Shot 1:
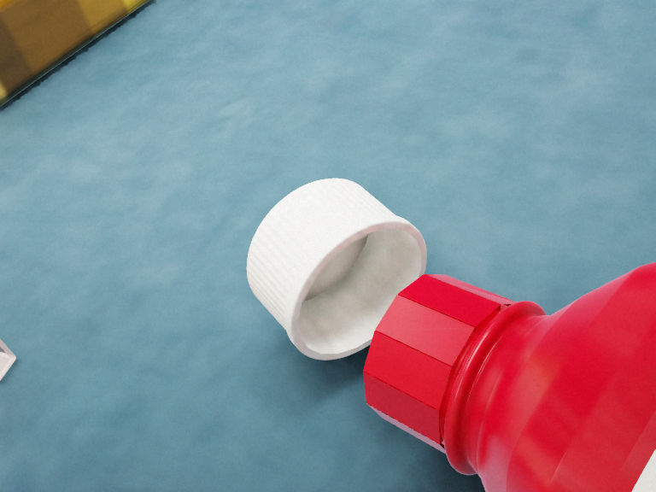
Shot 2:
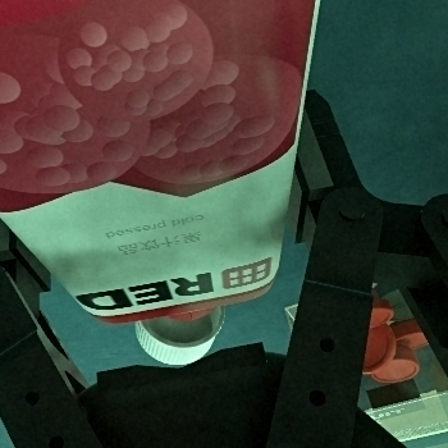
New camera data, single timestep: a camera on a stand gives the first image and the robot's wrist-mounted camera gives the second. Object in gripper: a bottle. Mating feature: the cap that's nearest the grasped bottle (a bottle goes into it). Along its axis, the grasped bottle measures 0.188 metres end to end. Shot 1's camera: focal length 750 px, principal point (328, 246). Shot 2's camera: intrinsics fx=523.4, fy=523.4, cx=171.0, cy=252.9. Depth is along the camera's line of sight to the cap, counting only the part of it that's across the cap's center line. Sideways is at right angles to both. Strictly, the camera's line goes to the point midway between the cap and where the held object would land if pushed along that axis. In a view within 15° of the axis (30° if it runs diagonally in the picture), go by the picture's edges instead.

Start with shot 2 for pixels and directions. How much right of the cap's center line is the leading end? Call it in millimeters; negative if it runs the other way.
-0.7
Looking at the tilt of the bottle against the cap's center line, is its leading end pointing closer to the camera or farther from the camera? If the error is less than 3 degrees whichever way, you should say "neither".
farther
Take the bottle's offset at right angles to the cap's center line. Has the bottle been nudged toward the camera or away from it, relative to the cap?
Away from it
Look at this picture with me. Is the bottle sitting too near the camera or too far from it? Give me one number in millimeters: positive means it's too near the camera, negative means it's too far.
-1.4 mm
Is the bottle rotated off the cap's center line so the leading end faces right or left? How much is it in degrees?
right, 11 degrees
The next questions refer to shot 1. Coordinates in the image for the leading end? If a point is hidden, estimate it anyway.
(414, 346)
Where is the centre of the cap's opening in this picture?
(362, 293)
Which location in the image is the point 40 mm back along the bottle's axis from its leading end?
(589, 428)
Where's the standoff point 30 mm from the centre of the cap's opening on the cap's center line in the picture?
(450, 378)
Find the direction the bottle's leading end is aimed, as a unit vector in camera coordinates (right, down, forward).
[-0.72, -0.29, 0.63]
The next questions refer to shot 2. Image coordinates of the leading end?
(185, 281)
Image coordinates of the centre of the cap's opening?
(181, 305)
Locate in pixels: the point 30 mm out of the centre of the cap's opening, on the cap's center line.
(191, 269)
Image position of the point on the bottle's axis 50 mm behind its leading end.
(169, 225)
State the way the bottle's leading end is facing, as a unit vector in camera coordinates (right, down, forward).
[0.13, 0.40, 0.91]
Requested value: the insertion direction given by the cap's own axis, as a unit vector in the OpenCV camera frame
[-0.12, 0.54, 0.83]
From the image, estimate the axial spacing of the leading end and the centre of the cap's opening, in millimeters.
18.1 mm
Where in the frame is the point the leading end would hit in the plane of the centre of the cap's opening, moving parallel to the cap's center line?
(180, 302)
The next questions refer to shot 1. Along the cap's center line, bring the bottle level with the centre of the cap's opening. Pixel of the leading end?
(364, 297)
